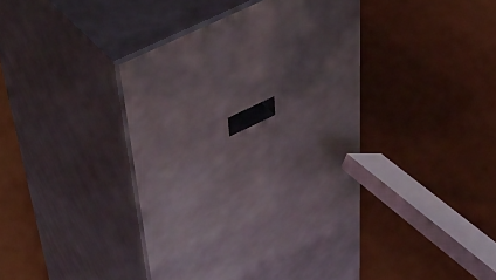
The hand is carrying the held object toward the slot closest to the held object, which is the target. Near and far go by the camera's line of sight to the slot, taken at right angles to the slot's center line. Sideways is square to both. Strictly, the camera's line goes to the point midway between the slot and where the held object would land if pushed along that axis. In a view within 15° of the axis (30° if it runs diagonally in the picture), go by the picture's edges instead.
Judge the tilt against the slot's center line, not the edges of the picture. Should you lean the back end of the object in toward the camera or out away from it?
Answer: toward
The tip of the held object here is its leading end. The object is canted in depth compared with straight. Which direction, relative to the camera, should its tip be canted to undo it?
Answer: Away from the camera
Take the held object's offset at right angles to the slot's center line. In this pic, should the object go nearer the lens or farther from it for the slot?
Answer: Nearer
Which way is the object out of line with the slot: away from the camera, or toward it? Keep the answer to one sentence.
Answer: It is out of line away from the camera.
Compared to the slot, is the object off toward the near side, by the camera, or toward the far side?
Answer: Toward the far side, 3 mm.
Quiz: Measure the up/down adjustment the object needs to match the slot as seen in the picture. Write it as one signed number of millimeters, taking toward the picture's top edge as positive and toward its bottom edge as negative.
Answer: -5 mm
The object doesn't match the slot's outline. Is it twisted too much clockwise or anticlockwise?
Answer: clockwise
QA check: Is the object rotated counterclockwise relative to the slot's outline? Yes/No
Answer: No
